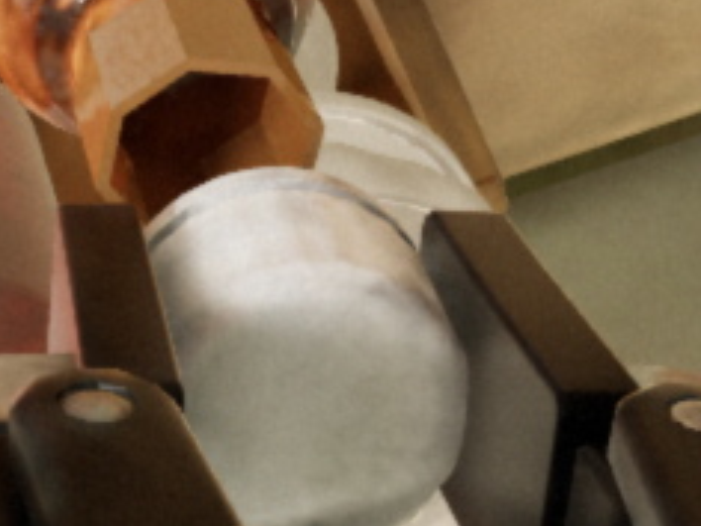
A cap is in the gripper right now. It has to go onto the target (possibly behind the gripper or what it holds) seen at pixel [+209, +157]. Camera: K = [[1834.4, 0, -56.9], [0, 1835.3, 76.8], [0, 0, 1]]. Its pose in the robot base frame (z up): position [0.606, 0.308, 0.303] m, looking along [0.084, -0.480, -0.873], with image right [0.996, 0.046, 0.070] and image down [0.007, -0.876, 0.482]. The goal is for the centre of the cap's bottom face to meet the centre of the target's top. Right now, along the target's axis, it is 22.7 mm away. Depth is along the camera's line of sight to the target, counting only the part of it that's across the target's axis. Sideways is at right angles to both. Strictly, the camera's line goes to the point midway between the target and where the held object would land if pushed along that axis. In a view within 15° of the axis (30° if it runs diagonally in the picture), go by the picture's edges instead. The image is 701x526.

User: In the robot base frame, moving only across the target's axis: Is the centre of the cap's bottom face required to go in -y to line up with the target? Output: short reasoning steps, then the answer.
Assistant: Move right ≈ 0.0 mm, along [0.91, 0.41, 0.00]
Move away from the camera ≈ -3.6 mm, along [0.41, -0.91, 0.00]
y: 0.0 × 0.41 + -3.6 × -0.91 = 3.3 mm
Answer: No

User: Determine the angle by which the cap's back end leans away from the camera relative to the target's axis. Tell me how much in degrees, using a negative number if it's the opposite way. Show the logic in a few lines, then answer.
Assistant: If it were straight, the cap would be seen about 39° from end-on
It's seen about 27° from end-on
Its back end leans 39 - 27 = 12° towards the camera, so its leading end points away from the camera
Answer: -12

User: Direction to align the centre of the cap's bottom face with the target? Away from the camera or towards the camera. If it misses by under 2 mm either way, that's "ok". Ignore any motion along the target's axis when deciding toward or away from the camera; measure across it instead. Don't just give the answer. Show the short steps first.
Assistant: Leading end at (268, 313), target at (209, 157)
Gap along the axis ≈ 22.7 mm
Pushed straight on, it lands at (219, 184)
Its miss has a component of 28.5 px away from the camera
Scale that way ≈ 8.02 px/mm
Offset = 28.5 / 8.02 = 3.6 mm
Answer: Towards

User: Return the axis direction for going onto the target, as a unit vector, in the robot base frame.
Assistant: [0.00, 0.00, -1.00]

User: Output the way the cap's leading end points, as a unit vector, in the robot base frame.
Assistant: [0.08, -0.19, -0.98]

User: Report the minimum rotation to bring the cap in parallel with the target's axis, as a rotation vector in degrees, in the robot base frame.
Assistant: [11, 4, 0]

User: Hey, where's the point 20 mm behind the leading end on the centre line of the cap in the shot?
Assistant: (309, 416)

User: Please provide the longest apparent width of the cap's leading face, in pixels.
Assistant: 318 px

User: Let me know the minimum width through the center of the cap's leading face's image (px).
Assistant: 285 px

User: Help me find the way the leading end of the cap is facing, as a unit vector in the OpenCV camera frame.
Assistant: [0.00, -0.31, 0.95]
